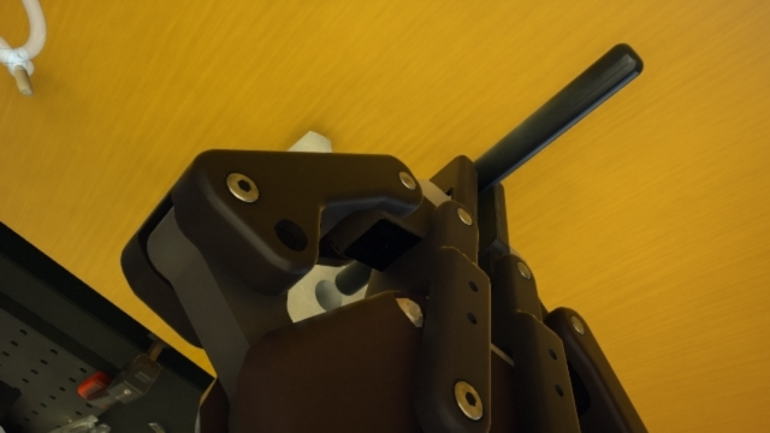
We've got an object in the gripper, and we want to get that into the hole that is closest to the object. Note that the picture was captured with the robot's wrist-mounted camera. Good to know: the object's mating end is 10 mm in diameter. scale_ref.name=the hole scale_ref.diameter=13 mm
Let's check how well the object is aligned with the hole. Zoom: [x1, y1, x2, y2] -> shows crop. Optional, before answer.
[270, 210, 400, 340]
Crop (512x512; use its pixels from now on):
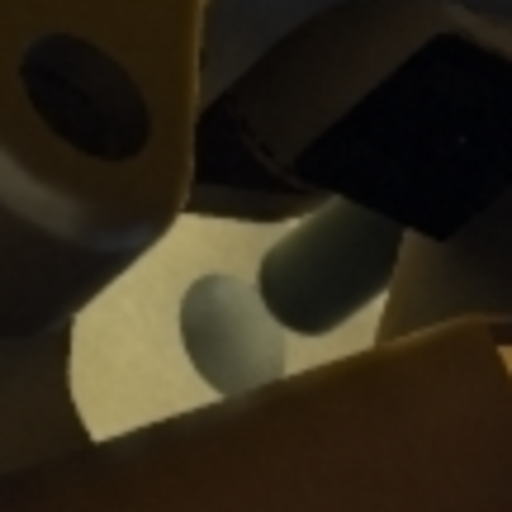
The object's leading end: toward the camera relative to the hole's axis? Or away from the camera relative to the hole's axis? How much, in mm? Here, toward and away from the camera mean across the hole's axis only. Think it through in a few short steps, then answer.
Leading end at (286, 301), hole at (234, 337)
Gap along the axis ≈ 5.5 mm
Pushed straight in, it lands at (249, 322)
Its miss has a component of 21.0 px away from the camera
Scale that way ≈ 7.35 px/mm
Offset = 21.0 / 7.35 = 2.9 mm
Final answer: Away, 2.9 mm
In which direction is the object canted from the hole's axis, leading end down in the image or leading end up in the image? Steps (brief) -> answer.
Leading end at (286, 301)
10 mm back along its center line: (353, 248)
If it were straight, that would be at (356, 261)
The difference has a component of 13.5 px up in the image
At about 10.89 px/mm, that's 13.5 / 10.89 = 1.2 mm
Its back end leans asin(1.2 / 10) = 7° that way, so its leading end points down in the image
Final answer: Down
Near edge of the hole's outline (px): (190, 361)
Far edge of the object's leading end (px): (313, 286)
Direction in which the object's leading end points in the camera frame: [-0.65, 0.55, 0.51]
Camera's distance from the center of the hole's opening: 20.9 cm
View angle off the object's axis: 51°
